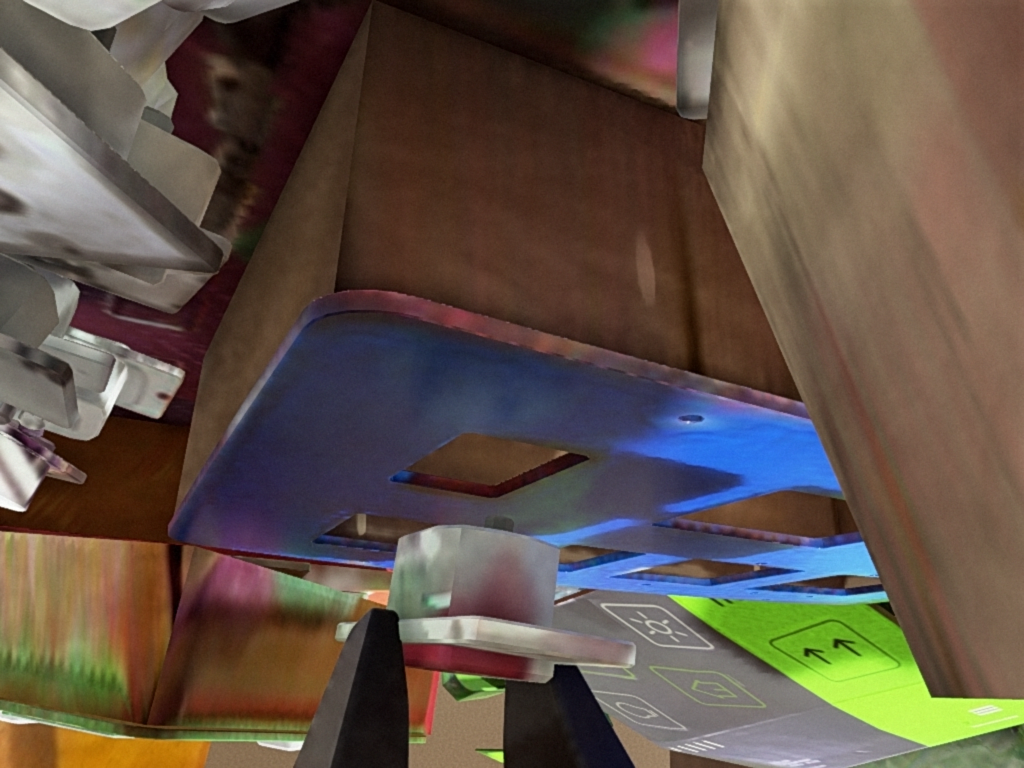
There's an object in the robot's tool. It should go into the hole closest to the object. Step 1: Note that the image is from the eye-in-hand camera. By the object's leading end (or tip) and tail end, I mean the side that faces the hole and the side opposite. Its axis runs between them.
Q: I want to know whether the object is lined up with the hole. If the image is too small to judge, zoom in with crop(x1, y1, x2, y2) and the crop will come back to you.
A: crop(290, 370, 630, 710)
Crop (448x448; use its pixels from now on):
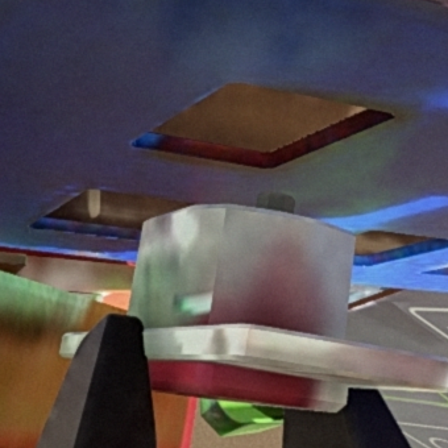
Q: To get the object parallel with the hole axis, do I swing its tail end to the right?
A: Yes
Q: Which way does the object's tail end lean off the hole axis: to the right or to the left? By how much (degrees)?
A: 4° left
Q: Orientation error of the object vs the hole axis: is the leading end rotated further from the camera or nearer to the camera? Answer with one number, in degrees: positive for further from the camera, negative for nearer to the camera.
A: 0
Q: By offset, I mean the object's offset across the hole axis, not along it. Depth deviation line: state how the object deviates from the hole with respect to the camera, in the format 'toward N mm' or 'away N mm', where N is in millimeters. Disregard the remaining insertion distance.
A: away 1.7 mm
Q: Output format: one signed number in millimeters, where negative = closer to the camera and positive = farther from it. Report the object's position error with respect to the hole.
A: 1.7
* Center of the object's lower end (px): (249, 202)
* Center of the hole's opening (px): (252, 130)
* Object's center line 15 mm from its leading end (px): (231, 335)
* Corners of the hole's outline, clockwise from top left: (127, 144), (231, 81), (399, 113), (268, 166)
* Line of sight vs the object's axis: 79°
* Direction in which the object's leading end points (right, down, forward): [0.12, -0.93, 0.36]
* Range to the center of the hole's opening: 12.7 cm
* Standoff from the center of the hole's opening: 8.3 mm
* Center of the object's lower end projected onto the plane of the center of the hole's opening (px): (253, 133)
